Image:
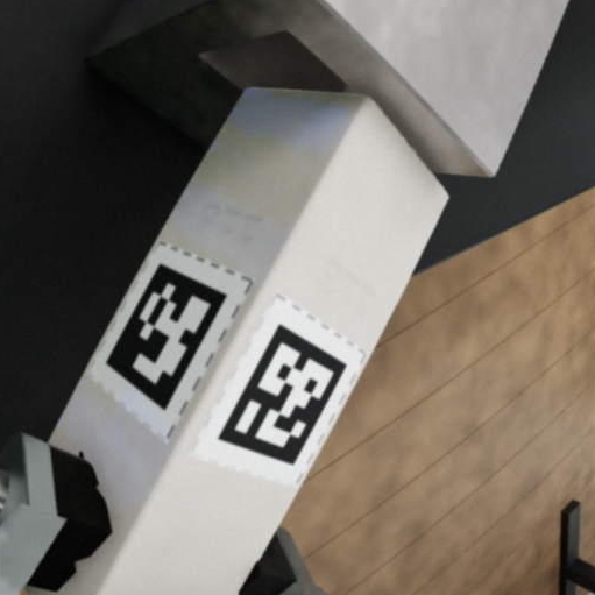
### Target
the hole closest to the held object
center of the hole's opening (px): x=300, y=97
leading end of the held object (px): x=349, y=138
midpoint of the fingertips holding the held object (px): x=142, y=508
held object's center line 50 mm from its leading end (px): x=219, y=377
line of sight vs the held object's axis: 69°
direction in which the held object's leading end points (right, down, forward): [0.47, -0.87, 0.14]
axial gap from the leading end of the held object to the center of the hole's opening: 1.6 mm
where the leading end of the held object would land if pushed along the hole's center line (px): x=352, y=132
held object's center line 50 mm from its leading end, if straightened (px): x=219, y=377
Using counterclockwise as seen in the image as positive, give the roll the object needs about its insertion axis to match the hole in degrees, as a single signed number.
11
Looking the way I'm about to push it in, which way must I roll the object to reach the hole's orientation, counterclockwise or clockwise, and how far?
Counterclockwise, 11°.
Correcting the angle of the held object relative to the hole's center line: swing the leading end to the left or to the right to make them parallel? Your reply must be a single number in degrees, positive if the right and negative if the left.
0
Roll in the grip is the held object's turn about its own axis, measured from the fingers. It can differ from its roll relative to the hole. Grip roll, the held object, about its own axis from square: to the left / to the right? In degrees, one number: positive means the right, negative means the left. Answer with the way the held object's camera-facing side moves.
10
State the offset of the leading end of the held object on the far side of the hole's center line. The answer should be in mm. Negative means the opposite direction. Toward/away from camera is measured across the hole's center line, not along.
2.3
